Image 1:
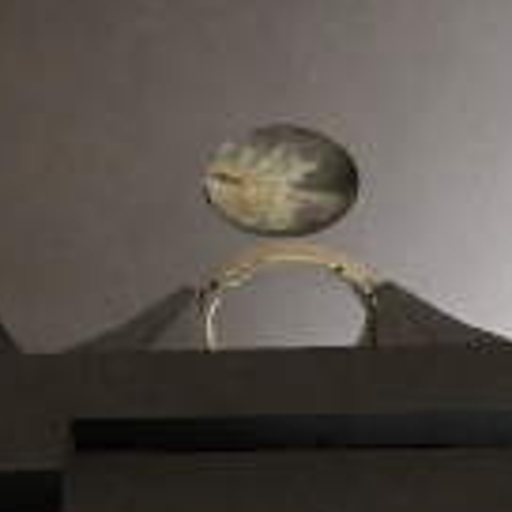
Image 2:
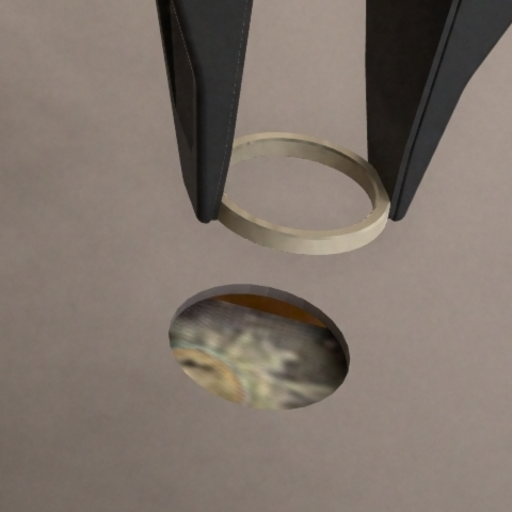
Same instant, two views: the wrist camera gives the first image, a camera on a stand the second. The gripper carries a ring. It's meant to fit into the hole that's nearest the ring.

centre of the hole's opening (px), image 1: (281, 184)
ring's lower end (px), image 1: (288, 313)
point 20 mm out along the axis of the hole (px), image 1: (282, 274)
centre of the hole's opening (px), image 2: (259, 346)
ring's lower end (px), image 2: (294, 201)
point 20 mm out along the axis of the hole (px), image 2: (282, 256)
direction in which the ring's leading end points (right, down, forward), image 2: [-0.14, 0.80, 0.59]
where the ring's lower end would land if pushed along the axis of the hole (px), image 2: (260, 334)
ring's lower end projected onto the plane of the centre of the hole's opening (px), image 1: (284, 174)
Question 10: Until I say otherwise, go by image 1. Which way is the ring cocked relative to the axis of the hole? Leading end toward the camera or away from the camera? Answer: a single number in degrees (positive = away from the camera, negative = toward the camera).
6
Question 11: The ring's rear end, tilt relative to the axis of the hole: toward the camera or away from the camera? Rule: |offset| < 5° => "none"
toward
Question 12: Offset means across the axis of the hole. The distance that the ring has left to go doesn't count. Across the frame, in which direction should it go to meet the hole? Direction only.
left
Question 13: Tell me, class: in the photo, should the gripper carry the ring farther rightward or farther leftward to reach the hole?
It should carry it farther leftward.
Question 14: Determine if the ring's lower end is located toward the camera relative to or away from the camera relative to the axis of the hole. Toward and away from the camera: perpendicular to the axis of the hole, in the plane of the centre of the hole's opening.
toward
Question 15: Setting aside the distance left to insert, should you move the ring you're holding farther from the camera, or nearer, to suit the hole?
Farther
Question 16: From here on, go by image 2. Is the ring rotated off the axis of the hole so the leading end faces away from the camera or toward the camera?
toward
